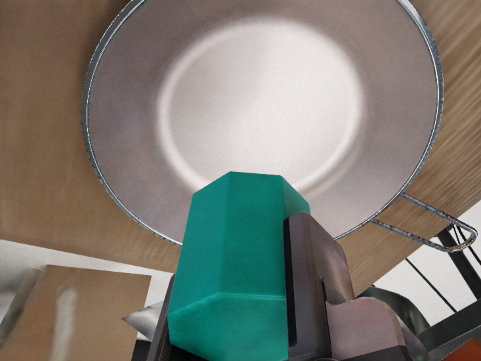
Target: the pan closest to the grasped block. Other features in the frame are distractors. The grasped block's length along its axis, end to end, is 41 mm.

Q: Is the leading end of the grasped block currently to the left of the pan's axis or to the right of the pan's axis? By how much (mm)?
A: 8.7 mm left
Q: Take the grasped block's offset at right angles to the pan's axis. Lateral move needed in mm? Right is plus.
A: 8.7 mm
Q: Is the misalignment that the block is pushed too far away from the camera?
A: Yes
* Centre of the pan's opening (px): (265, 156)
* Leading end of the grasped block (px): (249, 214)
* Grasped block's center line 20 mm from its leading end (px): (248, 264)
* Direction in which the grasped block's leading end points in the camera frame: [0.01, -0.66, 0.75]
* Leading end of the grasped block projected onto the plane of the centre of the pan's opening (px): (244, 162)
